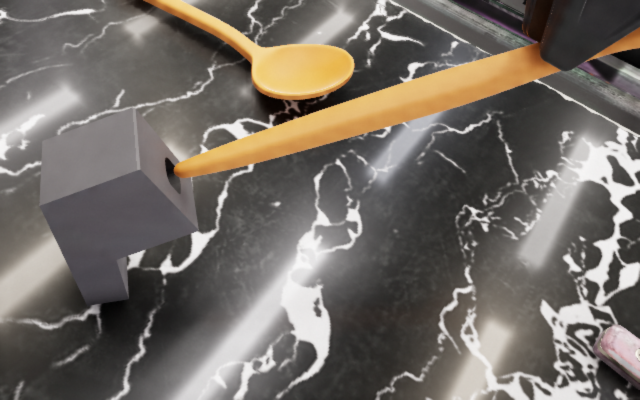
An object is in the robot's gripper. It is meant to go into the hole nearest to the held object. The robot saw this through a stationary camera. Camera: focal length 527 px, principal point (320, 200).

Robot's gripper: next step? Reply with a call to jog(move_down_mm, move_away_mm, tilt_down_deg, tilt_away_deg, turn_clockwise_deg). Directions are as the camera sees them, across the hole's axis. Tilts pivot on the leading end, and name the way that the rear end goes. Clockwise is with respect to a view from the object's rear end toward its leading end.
jog(0.8, 1.3, -3, -2, 0)
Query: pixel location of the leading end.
(174, 172)
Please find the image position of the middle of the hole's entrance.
(173, 175)
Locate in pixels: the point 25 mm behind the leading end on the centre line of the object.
(265, 144)
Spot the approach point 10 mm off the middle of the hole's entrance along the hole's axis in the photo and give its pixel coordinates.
(208, 163)
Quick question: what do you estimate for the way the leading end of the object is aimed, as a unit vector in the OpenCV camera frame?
[-0.96, 0.29, 0.02]
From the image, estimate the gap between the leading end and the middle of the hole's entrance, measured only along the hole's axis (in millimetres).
0.9
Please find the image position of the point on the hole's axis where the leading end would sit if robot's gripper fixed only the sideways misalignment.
(176, 174)
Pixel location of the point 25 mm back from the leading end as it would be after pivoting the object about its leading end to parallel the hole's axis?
(263, 140)
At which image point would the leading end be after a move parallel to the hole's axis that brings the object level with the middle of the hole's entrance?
(170, 173)
